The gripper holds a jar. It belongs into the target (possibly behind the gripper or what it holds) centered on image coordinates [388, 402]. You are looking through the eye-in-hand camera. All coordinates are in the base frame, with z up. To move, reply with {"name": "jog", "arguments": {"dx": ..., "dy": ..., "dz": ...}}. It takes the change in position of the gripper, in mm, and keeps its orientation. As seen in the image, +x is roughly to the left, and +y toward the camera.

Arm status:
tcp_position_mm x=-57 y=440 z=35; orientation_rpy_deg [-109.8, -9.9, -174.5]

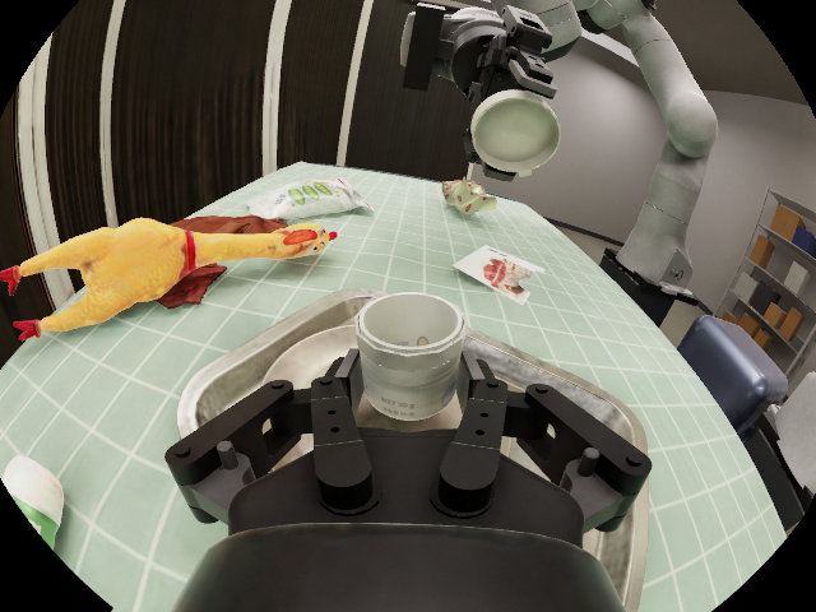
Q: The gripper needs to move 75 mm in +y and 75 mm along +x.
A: {"name": "jog", "arguments": {"dx": 75, "dy": 75, "dz": 0}}
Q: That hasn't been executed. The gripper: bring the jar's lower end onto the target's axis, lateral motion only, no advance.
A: {"name": "jog", "arguments": {"dx": 10, "dy": 8, "dz": 0}}
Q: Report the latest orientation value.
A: [-109.8, -9.9, -174.5]
